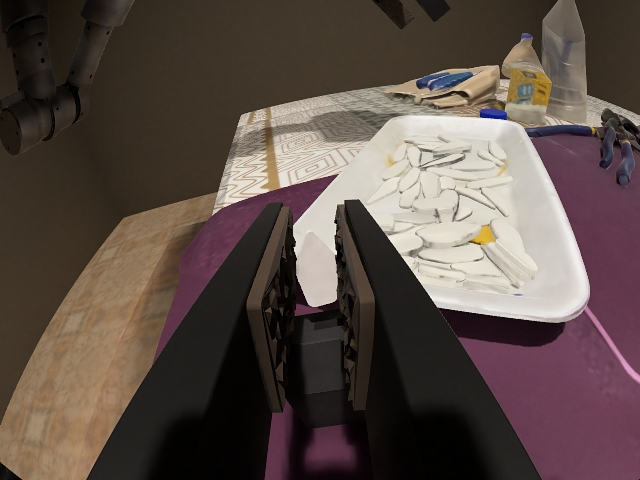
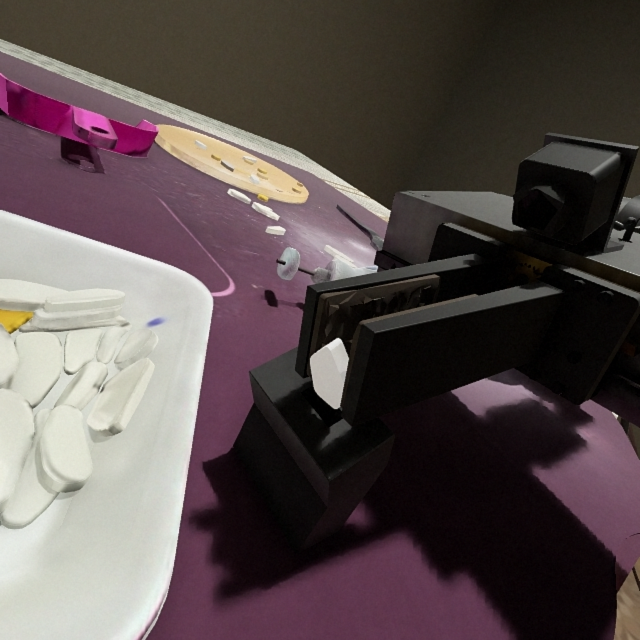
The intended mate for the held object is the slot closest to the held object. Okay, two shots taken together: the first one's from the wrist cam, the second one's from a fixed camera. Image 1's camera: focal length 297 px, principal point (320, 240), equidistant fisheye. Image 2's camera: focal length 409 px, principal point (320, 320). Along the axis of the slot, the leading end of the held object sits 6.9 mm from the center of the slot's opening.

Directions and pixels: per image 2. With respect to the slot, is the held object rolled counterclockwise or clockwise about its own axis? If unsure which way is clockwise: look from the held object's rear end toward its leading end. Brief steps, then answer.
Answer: Across its leading end, its midline runs from (319, 388) to (342, 407)
Matched to the slot, that would run from (321, 387) to (340, 408)
So it's rolled about 10° counterclockwise
=> counterclockwise
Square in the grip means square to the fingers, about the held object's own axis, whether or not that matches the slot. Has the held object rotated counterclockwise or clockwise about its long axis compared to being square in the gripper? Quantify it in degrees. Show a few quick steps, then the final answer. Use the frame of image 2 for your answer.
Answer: Across its leading end, its midline runs from (319, 388) to (342, 407)
Square in the fingers, that would run from (321, 387) to (341, 408)
So it's rolled about 9° counterclockwise
=> counterclockwise, 9°
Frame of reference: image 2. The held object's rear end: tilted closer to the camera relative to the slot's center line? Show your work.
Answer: If it were straight, the held object would be seen about 35° from end-on
It's seen about 36° from end-on
Its rear end leans 36 - 35 = 1° farther from the camera, so its leading end points closer to the camera
=> no
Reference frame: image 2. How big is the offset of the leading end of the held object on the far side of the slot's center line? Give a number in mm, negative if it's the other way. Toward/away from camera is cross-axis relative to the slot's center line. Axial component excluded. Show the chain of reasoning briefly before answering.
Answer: Image 2: leading end at (331, 397), slot at (322, 404)
Image 1: leading end at (322, 303), slot at (337, 322)
Let g be the gap along the axis, d the offset away from image 2's camera, and s the offset to the right in image 2
s ≈ 2.2 mm
In image 2 it looks 1.8 mm out along the axis: 0.56 g + 0.83 d - 0.01 s = 1.8
In image 1 it looks 6.3 mm out along the axis: 0.92 g - 0.25 d - 0.3 s = 6.3
Solving: g = 6.9 mm, d = -2.5 mm
=> -2.5
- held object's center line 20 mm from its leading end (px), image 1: (311, 235)
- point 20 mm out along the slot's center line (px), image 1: (325, 257)
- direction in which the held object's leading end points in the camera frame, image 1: [0.16, 0.98, 0.13]
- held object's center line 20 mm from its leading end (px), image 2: (332, 346)
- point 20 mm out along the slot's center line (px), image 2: (324, 358)
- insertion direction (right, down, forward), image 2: [-0.01, 0.71, 0.70]
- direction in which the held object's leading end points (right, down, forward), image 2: [0.00, 0.73, 0.68]
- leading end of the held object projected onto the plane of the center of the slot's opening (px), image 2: (330, 411)
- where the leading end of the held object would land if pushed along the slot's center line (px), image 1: (326, 324)
